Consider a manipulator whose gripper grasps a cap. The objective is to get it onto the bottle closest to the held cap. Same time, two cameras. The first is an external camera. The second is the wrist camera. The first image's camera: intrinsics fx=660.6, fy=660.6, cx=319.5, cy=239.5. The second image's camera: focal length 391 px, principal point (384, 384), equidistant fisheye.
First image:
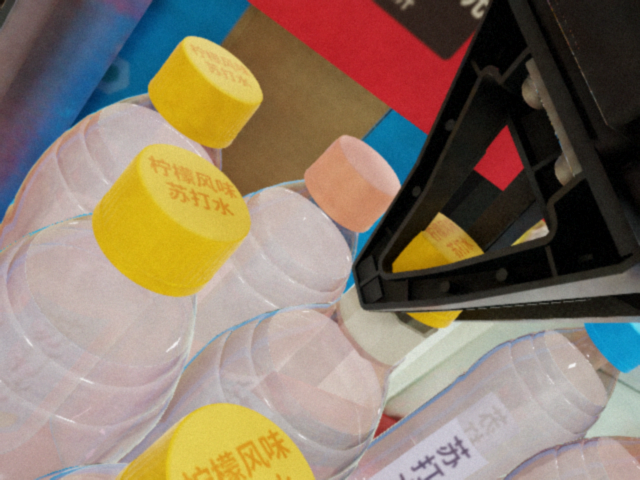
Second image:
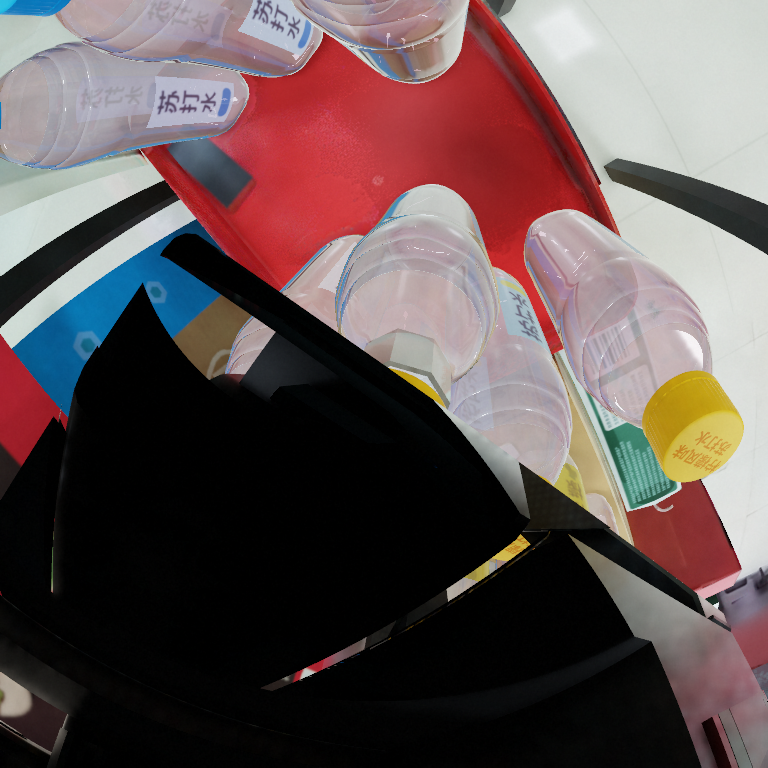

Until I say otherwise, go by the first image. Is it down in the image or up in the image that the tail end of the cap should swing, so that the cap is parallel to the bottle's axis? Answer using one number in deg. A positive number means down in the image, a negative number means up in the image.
6

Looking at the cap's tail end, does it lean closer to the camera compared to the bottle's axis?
no

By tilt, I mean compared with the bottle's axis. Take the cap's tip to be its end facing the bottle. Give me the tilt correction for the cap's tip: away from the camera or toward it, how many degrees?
Away from the camera, 2°

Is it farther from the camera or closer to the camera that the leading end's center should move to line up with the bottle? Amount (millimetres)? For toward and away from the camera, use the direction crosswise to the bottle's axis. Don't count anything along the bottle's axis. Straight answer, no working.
closer, 2.6 mm

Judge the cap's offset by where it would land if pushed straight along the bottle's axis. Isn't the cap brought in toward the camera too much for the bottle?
No
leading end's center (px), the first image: (408, 286)
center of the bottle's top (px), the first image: (405, 300)
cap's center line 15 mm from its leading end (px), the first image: (442, 248)
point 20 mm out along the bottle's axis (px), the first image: (457, 255)
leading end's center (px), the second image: (384, 416)
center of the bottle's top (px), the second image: (397, 405)
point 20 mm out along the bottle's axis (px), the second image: (385, 465)
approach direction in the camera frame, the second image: [0.15, -0.59, 0.80]
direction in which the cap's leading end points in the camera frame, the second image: [0.20, -0.66, 0.73]
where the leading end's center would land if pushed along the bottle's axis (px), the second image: (386, 410)
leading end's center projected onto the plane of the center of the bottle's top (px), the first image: (402, 291)

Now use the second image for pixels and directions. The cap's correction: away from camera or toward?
Toward the camera.

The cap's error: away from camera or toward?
Away from the camera.

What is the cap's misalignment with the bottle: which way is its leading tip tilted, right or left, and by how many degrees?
Right, 2 degrees

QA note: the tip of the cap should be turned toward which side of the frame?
Left

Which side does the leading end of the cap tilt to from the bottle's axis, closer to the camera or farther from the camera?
closer

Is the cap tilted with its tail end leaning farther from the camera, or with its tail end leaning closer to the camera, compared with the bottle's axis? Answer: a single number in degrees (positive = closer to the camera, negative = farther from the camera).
-6
